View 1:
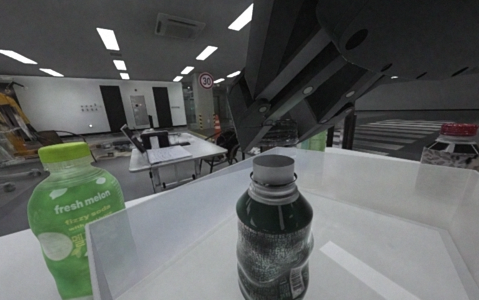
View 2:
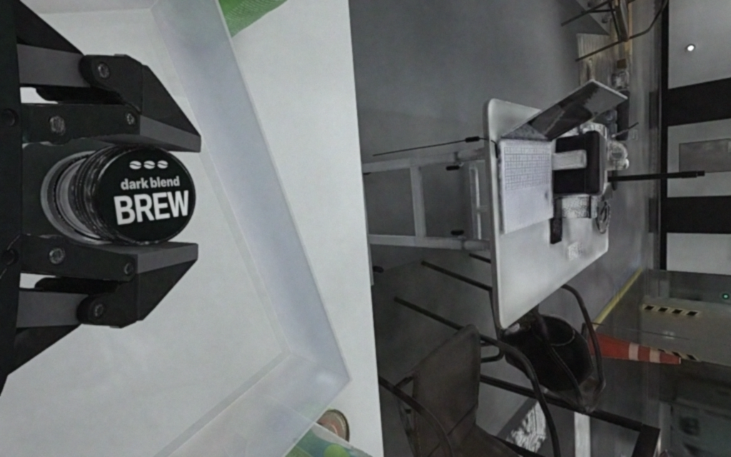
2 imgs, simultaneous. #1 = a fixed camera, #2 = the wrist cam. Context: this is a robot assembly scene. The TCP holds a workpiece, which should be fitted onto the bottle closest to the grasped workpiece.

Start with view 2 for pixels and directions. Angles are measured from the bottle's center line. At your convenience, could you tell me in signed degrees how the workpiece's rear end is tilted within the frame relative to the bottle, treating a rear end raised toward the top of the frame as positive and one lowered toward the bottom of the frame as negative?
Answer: -3°
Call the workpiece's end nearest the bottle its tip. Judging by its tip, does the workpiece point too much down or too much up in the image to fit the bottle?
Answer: up
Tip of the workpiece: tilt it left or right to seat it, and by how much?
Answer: Right by 8°
